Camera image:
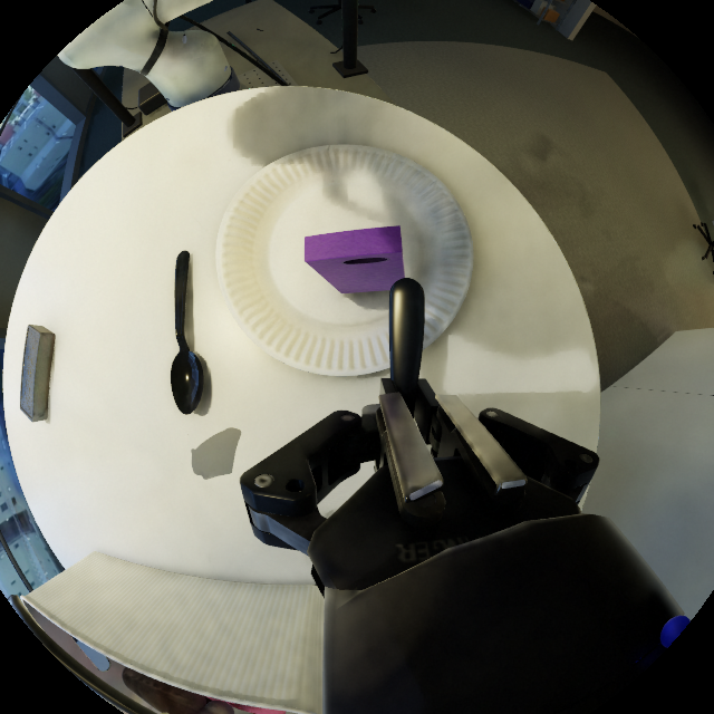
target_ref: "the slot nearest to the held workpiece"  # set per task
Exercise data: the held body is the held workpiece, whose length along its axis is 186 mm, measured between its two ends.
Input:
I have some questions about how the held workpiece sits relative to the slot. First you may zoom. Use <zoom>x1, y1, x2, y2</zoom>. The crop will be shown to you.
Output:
<zoom>320, 200, 530, 410</zoom>
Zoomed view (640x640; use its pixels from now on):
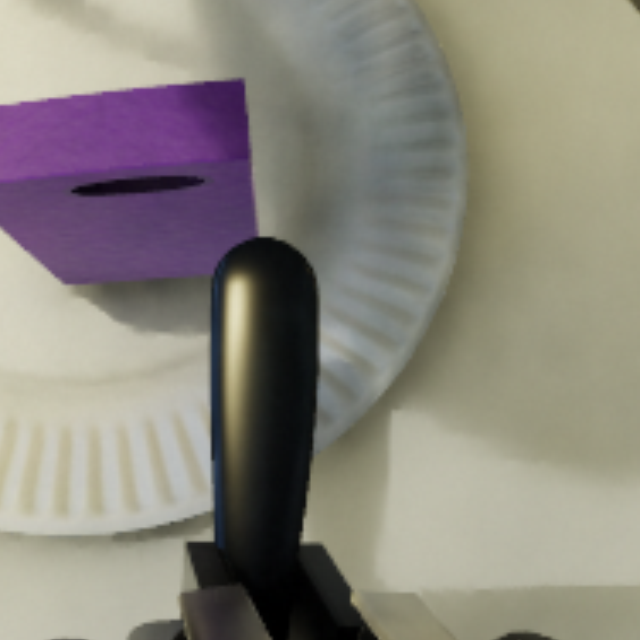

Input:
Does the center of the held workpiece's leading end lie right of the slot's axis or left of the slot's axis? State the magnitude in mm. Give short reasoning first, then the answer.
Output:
Leading end at [263, 237], slot at [137, 185]
Gap along the axis ≈ 10.9 mm
Pushed straight in, it lands at [259, 183]
Its miss has a component of 122.4 px right
Scale that way ≈ 5.3 px/mm
Offset = 122.4 / 5.3 = 23.1 mm
So: 23.1 mm right

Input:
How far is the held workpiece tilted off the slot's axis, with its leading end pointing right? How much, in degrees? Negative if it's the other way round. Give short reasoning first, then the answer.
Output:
Leading end at [263, 237]
50 mm back along its center line: [260, 504]
If it were straight, that would be at [278, 504]
The difference has a component of 18.2 px left
At about 5.44 px/mm, that's 18.2 / 5.44 = 3.3 mm
Its rear end leans asin(3.3 / 50) = 4° that way, so its leading end points right
So: 4

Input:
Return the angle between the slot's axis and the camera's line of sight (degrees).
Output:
71

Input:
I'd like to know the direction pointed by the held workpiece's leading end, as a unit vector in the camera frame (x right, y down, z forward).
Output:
[0.03, -1.00, -0.01]
